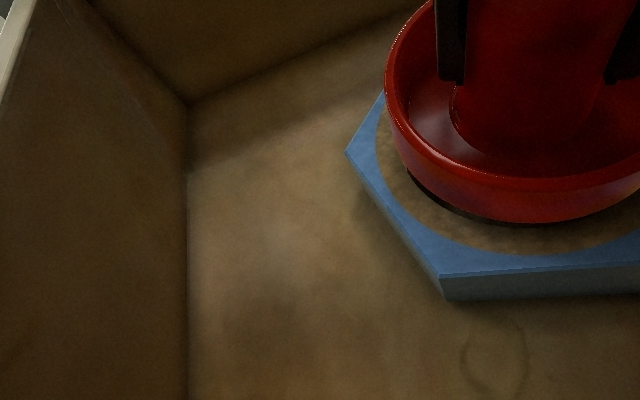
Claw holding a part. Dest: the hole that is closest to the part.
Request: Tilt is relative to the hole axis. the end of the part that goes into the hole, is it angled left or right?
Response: left

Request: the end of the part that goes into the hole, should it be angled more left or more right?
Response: right

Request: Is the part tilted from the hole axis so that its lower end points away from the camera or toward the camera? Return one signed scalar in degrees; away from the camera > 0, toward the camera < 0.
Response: 2.8

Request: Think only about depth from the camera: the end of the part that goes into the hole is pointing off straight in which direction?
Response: Away from the camera

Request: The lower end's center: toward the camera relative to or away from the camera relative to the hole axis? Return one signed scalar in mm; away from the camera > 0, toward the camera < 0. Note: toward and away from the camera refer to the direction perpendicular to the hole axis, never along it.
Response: -3.3
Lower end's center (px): (518, 107)
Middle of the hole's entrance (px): (516, 119)
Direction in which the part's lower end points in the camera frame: [0.28, 0.42, 0.86]
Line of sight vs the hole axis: 38.4 deg
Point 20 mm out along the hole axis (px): (519, 74)
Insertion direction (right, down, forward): [0.35, 0.47, 0.81]
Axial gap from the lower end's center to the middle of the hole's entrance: 9.6 mm
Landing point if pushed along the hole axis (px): (517, 128)
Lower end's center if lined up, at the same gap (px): (517, 99)
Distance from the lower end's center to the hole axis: 3.3 mm
